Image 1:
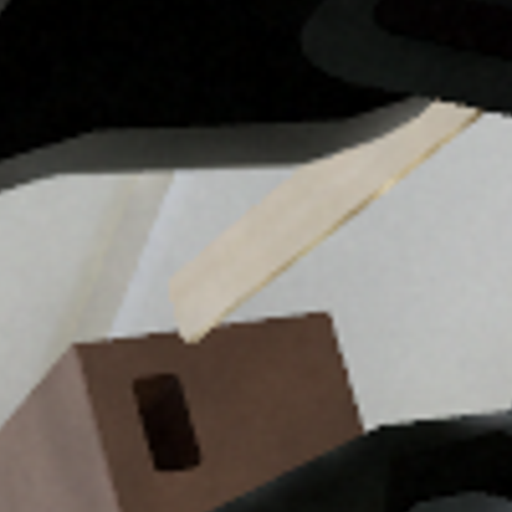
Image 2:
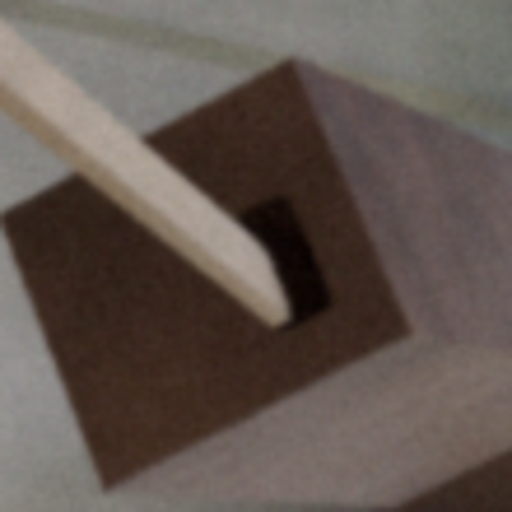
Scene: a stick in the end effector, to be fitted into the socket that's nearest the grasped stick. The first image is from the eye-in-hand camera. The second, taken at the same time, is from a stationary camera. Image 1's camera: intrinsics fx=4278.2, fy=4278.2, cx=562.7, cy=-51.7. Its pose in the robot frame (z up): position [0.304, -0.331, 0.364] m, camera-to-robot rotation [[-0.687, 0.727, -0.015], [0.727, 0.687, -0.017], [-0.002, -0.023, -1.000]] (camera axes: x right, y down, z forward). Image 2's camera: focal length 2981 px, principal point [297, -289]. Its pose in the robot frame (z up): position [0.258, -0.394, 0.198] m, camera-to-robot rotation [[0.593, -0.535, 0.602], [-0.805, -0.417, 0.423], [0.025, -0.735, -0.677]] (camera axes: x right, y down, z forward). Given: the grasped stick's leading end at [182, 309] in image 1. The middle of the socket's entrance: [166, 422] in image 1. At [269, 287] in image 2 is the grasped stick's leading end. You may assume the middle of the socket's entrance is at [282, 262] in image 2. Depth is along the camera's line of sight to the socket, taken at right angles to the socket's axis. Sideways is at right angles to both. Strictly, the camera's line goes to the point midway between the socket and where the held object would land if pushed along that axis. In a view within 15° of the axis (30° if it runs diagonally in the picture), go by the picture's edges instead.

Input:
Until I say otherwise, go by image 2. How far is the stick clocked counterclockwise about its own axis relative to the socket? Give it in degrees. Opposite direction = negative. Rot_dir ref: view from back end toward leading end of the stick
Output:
2
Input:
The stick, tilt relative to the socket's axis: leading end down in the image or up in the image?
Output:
down
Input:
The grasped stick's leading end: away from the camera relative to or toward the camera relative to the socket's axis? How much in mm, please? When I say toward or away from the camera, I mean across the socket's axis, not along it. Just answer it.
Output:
toward, 4 mm
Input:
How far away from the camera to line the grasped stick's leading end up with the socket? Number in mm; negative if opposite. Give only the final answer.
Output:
4
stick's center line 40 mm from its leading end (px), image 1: [372, 154]
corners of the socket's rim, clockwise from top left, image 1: [129, 378], [177, 372], [204, 467], [155, 474]
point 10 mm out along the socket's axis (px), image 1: [216, 368]
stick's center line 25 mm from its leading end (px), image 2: [96, 143]
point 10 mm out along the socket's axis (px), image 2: [218, 246]
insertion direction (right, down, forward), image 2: [0.34, 0.26, 0.90]
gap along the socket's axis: 12 mm
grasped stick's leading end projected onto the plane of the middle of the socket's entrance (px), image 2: [344, 305]
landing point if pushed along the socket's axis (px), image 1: [122, 377]
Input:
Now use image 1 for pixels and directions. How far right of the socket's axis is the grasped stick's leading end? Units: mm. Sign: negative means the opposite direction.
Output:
-5
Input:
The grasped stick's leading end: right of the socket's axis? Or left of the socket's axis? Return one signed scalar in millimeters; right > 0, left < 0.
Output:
-5
